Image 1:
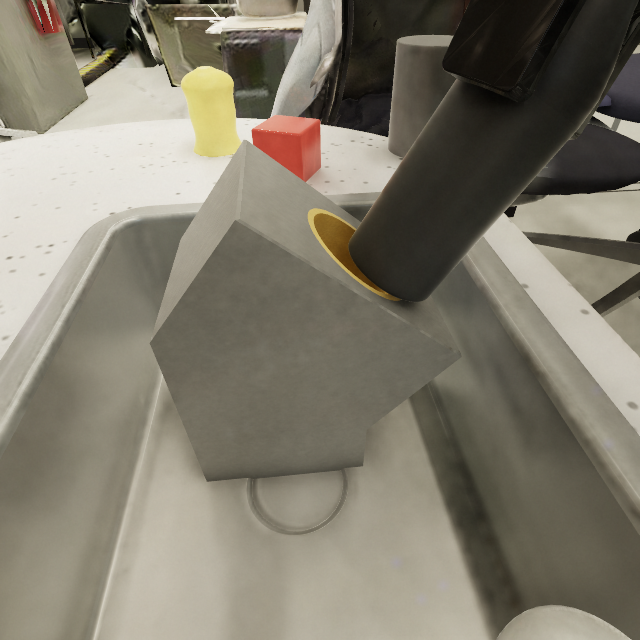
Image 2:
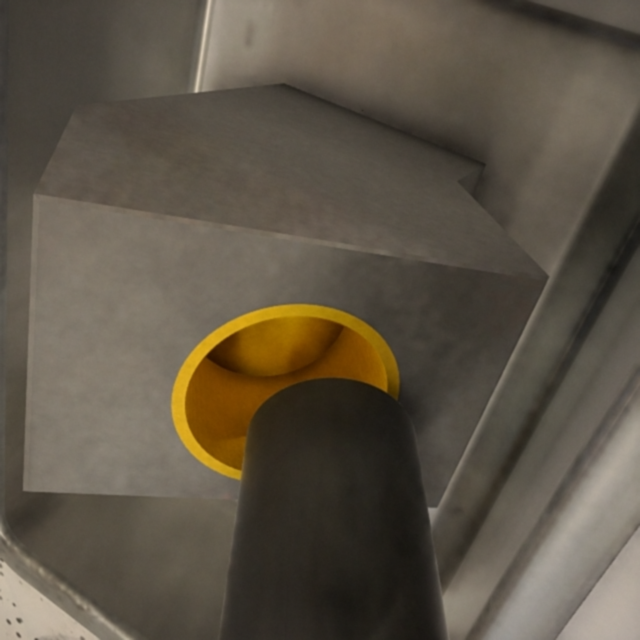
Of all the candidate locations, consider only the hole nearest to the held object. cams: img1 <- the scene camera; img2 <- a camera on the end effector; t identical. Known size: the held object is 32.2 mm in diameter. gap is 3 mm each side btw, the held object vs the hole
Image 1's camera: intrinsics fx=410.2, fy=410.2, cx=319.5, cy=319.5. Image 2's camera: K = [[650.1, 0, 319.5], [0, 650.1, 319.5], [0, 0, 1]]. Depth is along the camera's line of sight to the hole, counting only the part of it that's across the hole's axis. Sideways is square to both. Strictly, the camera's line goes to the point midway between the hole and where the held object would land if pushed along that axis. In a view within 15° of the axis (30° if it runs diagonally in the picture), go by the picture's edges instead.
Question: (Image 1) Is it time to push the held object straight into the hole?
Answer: Not yet. Tilt the held object's back end 7° to the right and 8° away from the viewer, pivoting on its leading end. Shift the held object 11.0 mm to the left. Then push it straight in.
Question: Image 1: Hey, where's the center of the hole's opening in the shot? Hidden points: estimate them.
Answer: [358, 252]
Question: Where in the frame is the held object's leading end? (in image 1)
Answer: [388, 269]
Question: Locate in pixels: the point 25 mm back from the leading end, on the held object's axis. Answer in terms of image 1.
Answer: [435, 207]
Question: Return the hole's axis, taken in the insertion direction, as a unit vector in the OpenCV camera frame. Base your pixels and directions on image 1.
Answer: [-0.62, 0.64, 0.46]
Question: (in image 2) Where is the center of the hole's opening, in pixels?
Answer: [288, 402]
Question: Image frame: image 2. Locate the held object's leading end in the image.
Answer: [330, 439]
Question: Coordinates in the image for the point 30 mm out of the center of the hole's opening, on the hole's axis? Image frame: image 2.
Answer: [316, 530]
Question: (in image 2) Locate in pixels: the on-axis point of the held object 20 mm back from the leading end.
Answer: [331, 524]
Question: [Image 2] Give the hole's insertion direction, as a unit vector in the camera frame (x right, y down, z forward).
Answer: [-0.18, -0.54, 0.82]
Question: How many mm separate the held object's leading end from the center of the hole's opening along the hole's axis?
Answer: 3.1 mm
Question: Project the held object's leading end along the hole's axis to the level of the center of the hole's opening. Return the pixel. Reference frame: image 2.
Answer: [327, 429]
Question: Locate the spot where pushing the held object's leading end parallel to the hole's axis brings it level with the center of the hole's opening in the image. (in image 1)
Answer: [381, 275]
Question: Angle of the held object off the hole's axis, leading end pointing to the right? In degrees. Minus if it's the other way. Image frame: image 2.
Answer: +10
